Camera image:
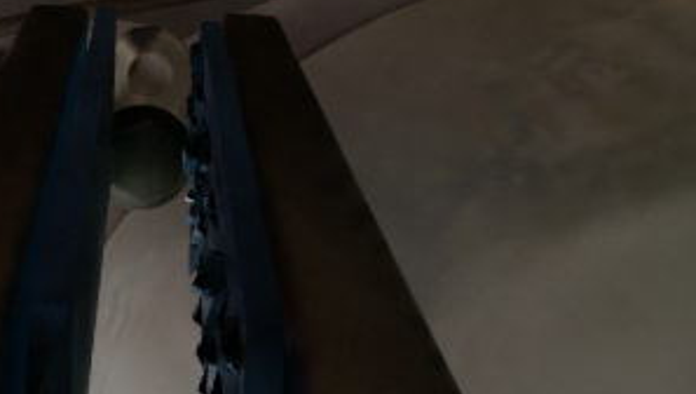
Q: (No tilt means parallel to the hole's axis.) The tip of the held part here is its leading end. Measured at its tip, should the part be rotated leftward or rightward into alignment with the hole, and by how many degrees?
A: Leftward, 6°

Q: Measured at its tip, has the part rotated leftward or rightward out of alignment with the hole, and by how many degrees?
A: Rightward, 6°

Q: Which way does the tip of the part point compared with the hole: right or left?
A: Right

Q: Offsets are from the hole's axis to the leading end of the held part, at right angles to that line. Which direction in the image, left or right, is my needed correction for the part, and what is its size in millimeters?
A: Right, 7 mm

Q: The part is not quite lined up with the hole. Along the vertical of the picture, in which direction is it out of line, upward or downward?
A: Downward
